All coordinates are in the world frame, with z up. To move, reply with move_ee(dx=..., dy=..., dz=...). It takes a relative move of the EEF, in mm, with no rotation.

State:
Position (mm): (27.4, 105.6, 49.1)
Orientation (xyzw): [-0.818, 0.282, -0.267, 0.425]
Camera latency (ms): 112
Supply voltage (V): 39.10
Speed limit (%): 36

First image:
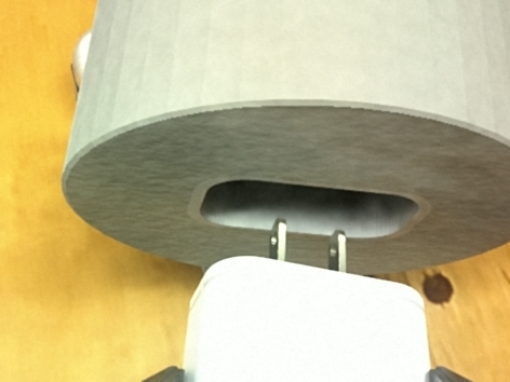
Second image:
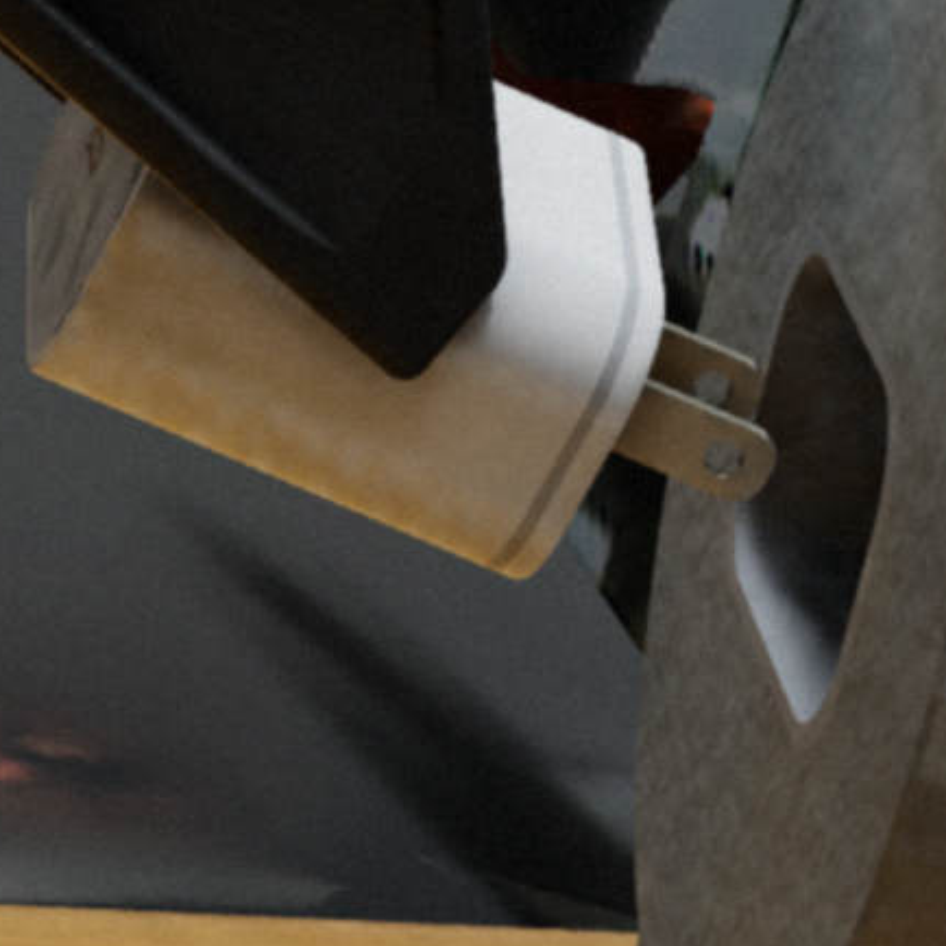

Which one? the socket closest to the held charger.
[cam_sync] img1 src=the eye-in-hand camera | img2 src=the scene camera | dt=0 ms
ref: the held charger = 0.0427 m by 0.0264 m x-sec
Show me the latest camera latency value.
112 ms
